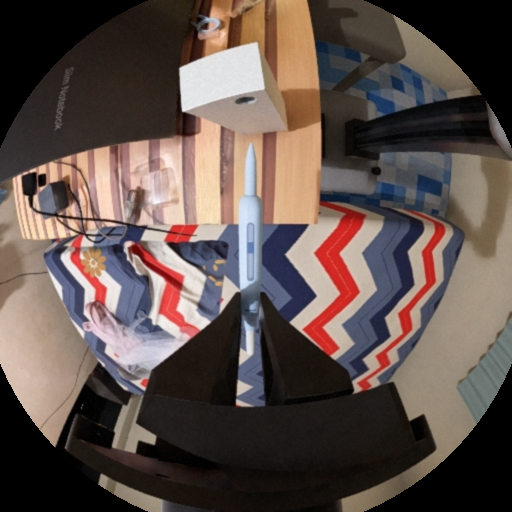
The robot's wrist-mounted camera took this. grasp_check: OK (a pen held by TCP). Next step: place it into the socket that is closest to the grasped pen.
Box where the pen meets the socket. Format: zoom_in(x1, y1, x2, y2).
zoom_in(180, 90, 320, 230)
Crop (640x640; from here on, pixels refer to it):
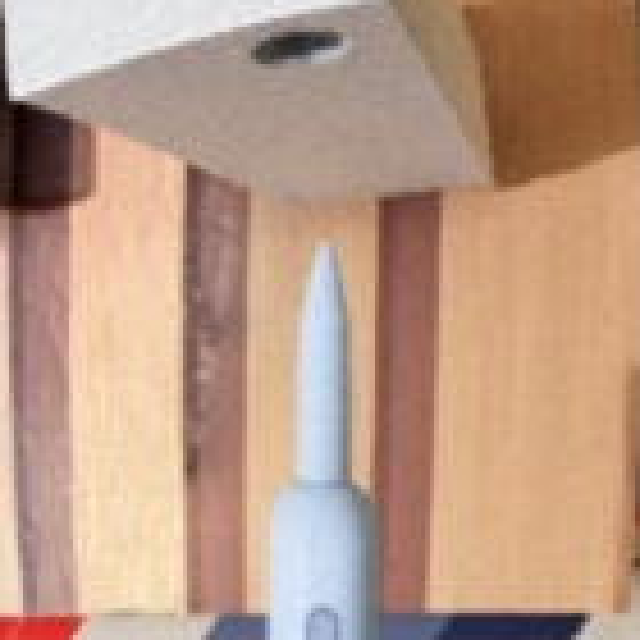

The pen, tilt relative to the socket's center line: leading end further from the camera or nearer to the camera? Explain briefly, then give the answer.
If it were straight, the pen would be seen about 81° from end-on
It's seen about 76° from end-on
Its tail end leans 81 - 76 = 5° nearer to the camera, so its leading end points further from the camera
Answer: Further

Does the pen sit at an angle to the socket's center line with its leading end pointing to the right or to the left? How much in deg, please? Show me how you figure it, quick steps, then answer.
Leading end at (326, 242)
30 mm back along its center line: (323, 507)
If it were straight, that would be at (355, 504)
The difference has a component of 32.4 px to the left
At about 8.98 px/mm, that's 32.4 / 8.98 = 3.6 mm
Its tail end leans asin(3.6 / 30) = 7° that way, so its leading end points to the right
Answer: Right, 7 degrees

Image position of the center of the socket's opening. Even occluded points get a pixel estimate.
(301, 49)

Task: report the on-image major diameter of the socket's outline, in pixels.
103 px

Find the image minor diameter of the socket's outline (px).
35 px

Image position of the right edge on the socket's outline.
(352, 44)

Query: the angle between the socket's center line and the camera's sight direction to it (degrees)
68 degrees

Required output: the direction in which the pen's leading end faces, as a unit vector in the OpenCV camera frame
[0.01, -0.94, -0.34]

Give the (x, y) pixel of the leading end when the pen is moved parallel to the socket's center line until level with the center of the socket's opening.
(302, 48)
